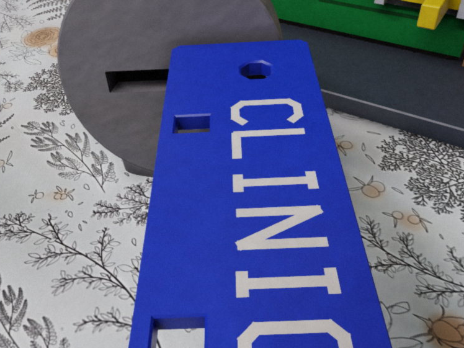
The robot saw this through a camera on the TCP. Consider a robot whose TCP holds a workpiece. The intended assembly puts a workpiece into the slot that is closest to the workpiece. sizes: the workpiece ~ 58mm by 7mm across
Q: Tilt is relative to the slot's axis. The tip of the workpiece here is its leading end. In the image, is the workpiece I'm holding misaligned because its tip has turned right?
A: No
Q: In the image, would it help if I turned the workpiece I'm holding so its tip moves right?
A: Yes
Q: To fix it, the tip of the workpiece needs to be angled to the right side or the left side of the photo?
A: It needs to be angled to the right side.
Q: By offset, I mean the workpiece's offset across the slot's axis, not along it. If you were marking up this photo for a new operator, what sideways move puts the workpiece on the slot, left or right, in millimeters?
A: Left, 25 mm
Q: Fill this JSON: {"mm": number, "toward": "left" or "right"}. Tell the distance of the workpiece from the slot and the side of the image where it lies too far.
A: {"mm": 25, "toward": "right"}
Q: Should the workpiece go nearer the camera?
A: No
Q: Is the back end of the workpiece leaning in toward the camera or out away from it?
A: away
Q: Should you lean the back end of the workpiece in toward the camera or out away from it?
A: toward
